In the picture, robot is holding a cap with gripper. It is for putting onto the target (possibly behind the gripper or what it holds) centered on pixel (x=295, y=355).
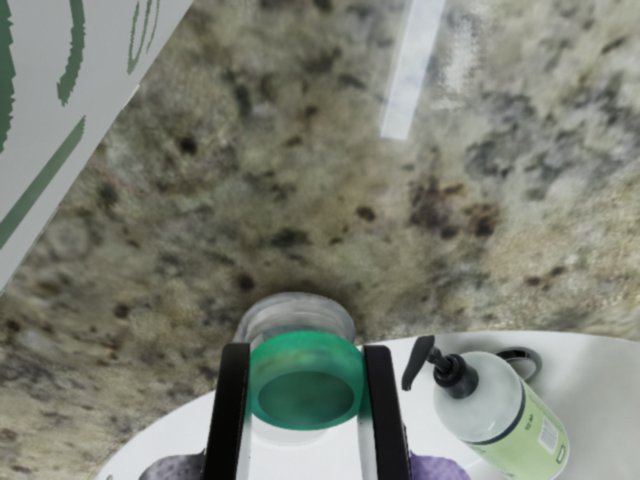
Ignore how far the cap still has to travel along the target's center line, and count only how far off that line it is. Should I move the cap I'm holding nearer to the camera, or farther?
I should move it nearer.

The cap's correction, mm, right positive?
-2.7 mm

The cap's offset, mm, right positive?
2.7 mm
